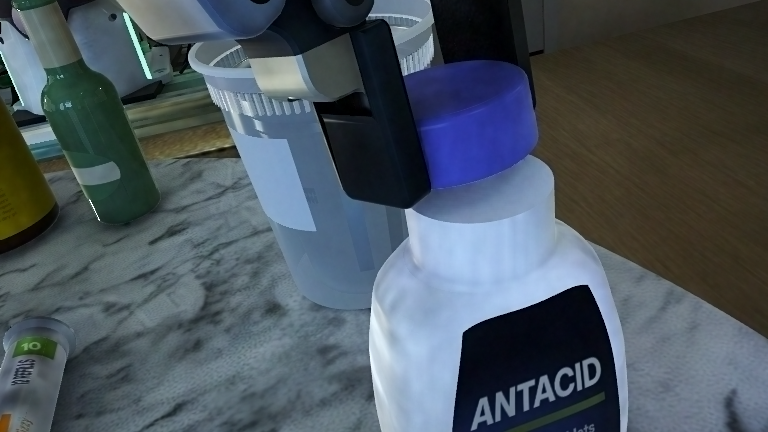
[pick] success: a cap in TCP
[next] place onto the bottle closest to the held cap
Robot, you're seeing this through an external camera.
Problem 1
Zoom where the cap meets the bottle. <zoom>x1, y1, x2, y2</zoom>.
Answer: <zoom>270, 0, 590, 320</zoom>
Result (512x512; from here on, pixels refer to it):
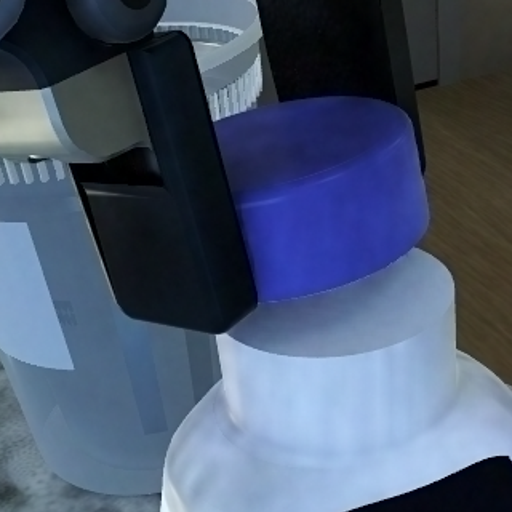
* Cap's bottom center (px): (290, 239)
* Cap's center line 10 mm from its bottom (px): (277, 175)
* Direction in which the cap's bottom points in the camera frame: [0.24, 0.85, 0.47]
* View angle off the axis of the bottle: 60 deg

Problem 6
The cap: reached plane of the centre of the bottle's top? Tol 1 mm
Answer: No
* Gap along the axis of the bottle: 7 mm
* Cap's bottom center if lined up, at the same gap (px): (325, 246)
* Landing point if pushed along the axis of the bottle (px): (295, 281)

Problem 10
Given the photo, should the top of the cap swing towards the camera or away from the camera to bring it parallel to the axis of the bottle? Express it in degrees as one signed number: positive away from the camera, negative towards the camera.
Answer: -3

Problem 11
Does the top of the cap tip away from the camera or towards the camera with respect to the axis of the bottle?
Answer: Away

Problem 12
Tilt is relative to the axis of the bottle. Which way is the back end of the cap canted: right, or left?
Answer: It's canted left.

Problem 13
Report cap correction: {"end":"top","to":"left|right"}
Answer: {"end":"top","to":"right"}

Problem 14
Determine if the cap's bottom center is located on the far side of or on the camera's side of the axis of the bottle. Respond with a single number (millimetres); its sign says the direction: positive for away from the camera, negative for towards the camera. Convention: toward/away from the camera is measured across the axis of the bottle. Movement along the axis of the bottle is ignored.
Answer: 4

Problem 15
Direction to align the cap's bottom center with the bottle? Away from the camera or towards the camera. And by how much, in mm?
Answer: Towards, 4 mm
